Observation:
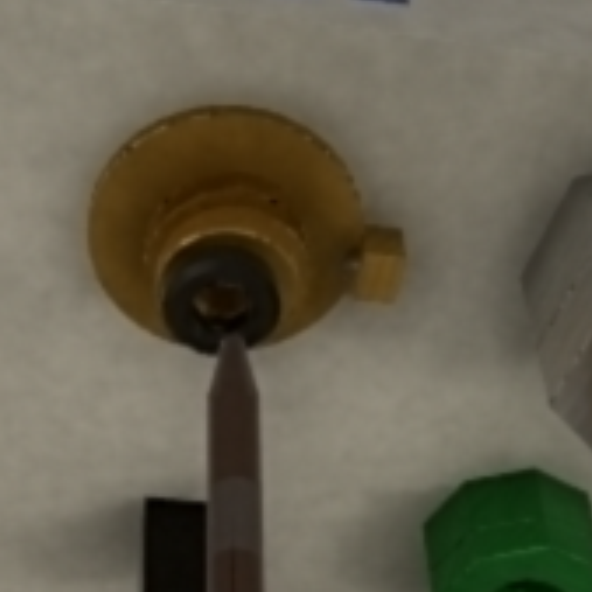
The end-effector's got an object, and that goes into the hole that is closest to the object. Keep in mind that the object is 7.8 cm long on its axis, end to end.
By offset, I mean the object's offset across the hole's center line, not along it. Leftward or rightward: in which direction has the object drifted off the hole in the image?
Rightward

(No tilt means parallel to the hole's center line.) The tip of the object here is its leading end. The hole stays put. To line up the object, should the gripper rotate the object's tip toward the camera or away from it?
Rotate the tip 9° away from the camera.

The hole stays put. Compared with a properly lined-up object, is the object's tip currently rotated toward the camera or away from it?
The tip is rotated 9° toward the camera.
